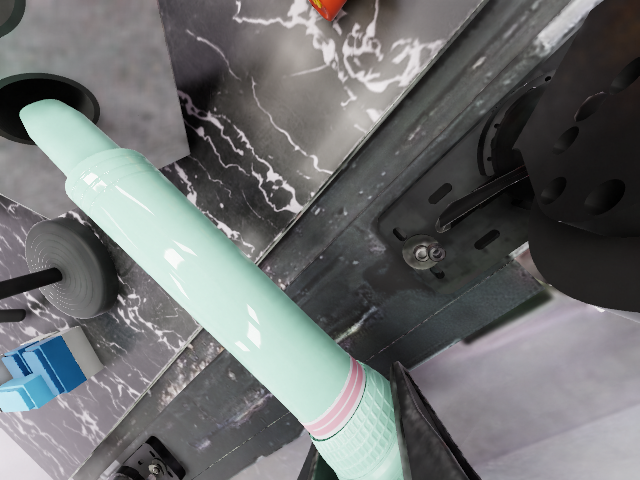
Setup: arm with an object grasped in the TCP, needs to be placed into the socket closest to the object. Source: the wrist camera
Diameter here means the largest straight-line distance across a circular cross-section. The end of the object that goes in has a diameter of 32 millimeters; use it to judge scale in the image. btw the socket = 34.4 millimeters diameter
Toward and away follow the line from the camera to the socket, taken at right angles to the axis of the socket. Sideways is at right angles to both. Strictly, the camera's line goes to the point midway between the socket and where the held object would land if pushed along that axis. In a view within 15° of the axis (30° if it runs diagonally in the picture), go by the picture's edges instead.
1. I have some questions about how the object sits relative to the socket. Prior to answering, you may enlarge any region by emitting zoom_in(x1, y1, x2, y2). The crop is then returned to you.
zoom_in(0, 0, 390, 390)
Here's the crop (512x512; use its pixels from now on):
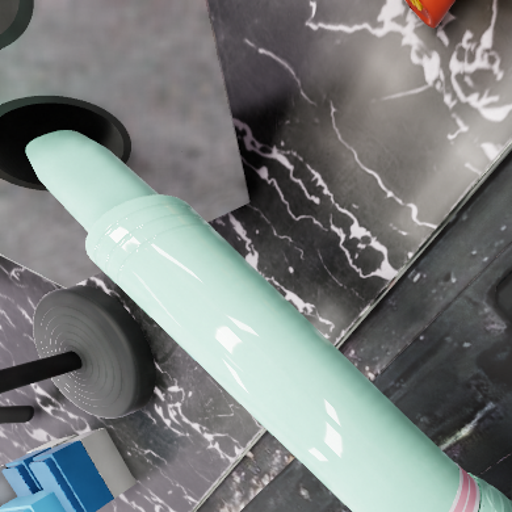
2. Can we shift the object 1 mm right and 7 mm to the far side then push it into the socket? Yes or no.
No. Swing the object's rear end 5° left, pivoting on its leading end. Then make that move, and guide it straight in.
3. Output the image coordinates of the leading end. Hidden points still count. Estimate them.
[59, 149]
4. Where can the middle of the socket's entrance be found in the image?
[63, 148]
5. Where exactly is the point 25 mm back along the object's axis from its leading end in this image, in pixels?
[119, 207]
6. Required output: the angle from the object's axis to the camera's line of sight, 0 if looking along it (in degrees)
47
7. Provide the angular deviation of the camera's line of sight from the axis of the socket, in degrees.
47
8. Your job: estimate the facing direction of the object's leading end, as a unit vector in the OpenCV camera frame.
[-0.70, -0.71, -0.07]
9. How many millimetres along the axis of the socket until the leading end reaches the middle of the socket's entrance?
6 mm
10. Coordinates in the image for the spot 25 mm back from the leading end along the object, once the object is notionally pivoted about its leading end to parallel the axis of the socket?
[112, 210]
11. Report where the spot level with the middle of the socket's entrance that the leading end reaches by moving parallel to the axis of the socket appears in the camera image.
[46, 134]
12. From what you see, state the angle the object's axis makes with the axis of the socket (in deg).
5
